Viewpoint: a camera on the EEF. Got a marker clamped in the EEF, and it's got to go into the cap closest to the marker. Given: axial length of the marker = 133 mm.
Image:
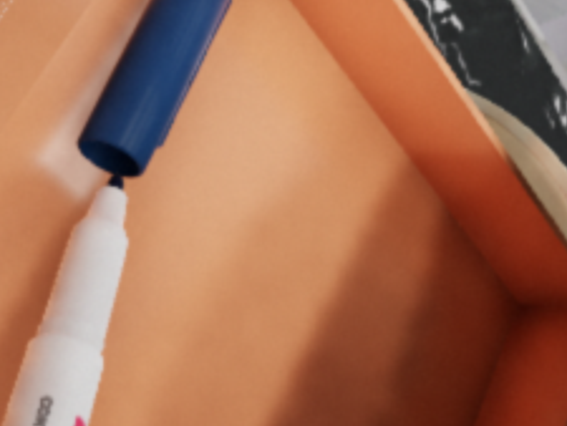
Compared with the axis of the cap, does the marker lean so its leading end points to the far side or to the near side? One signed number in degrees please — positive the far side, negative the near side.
+21
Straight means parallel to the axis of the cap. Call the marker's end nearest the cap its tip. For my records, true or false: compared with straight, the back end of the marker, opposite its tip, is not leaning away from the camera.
True
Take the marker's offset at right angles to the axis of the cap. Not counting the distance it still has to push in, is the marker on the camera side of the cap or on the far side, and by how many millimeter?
On the camera side, 2.0 mm.
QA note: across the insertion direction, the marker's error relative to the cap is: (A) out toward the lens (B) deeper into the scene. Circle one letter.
A
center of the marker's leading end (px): (118, 175)
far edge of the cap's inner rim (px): (104, 170)
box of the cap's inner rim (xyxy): [79, 139, 139, 177]
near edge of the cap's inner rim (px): (115, 146)
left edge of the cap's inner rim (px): (79, 143)
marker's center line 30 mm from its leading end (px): (70, 339)
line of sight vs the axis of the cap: 67 degrees
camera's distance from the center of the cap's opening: 16.6 cm
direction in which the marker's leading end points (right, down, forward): [0.13, -0.72, 0.68]
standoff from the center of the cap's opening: 2.6 mm
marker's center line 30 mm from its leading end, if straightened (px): (26, 357)
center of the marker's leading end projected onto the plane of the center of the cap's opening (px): (125, 160)
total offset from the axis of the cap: 3.0 mm
